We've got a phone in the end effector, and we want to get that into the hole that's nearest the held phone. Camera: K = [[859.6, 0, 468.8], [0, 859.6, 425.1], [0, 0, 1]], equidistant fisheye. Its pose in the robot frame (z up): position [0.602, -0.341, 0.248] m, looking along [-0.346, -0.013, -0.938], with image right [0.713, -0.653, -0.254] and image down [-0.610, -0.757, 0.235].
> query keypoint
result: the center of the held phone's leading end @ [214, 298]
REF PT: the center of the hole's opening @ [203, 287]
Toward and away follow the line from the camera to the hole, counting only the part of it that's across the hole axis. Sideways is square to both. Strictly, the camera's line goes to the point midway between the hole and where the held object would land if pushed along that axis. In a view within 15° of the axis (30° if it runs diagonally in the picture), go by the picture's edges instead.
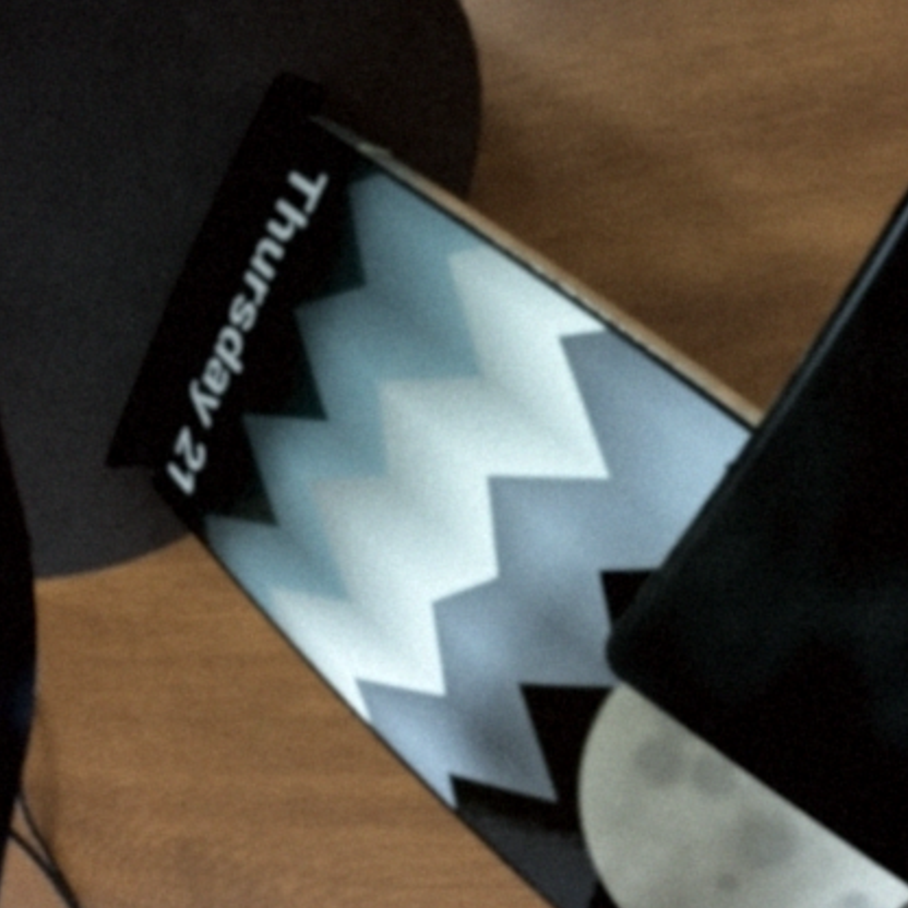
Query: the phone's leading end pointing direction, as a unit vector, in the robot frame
[-0.28, 0.90, -0.34]

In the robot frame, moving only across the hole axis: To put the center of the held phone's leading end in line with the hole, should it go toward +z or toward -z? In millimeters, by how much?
+z, 2 mm

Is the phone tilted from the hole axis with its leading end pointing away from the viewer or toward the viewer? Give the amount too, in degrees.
Away, 1°

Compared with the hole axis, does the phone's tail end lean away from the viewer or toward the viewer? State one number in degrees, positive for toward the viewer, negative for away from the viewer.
+1

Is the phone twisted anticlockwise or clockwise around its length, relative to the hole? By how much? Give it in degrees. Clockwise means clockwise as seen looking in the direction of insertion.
Anticlockwise, 2°

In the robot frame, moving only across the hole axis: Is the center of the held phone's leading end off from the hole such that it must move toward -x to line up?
No

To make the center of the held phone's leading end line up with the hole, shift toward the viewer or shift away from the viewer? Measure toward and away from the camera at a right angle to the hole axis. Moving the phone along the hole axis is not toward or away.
Toward

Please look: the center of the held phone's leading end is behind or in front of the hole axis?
Behind

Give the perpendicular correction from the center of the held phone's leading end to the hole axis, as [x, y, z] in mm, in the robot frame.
[0.8, 0.9, 1.9]
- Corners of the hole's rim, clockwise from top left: [279, 70], [329, 89], [152, 463], [102, 469]
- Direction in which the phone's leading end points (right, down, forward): [-0.70, -0.59, 0.40]
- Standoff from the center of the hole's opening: 2 mm
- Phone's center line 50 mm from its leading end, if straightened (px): [415, 486]
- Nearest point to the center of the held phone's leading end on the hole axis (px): [208, 292]
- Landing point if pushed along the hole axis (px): [209, 293]
